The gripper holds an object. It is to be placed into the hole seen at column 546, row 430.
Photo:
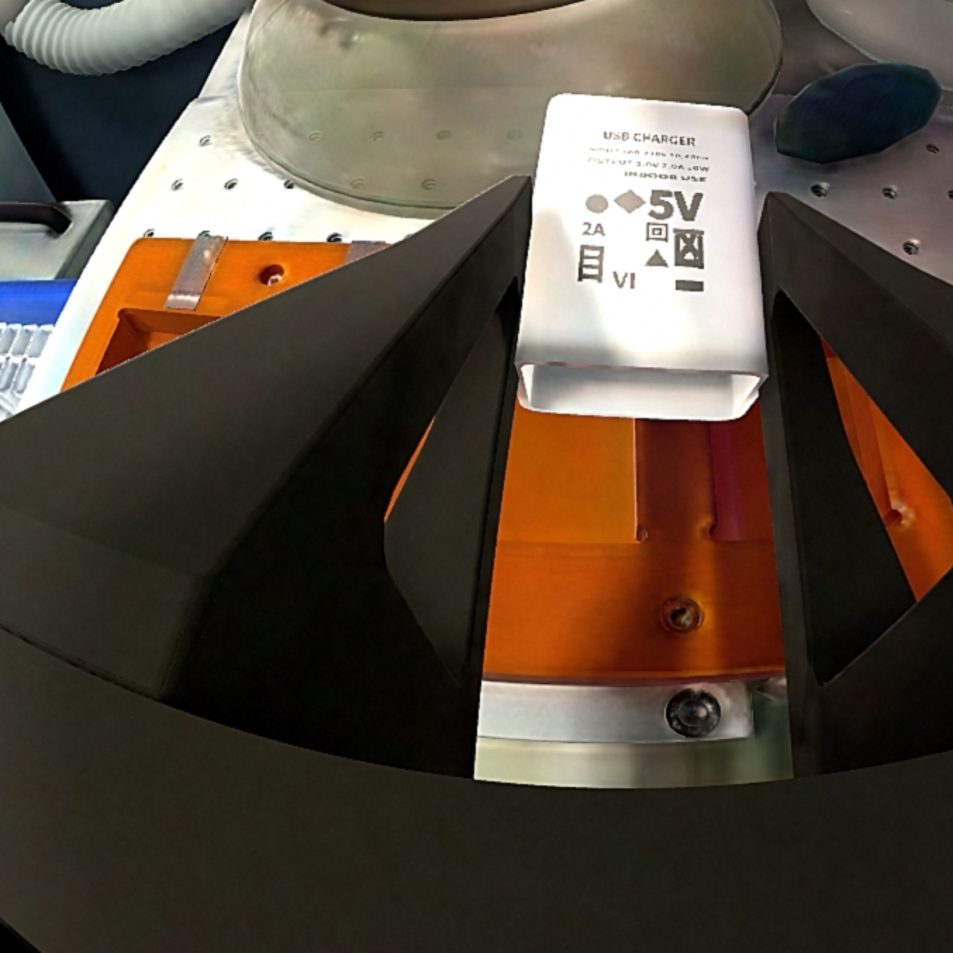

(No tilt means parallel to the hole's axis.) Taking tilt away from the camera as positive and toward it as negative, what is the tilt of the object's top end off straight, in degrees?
-12°
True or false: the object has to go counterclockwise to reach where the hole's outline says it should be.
True.
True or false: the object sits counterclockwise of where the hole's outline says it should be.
False.
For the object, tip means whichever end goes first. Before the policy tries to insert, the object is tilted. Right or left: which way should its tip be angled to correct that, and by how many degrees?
Right, 2 degrees
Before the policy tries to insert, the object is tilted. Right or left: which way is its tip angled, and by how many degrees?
Left, 2 degrees
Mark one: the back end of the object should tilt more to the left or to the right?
left
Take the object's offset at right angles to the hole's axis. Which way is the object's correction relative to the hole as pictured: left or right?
Left
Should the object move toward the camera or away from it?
toward
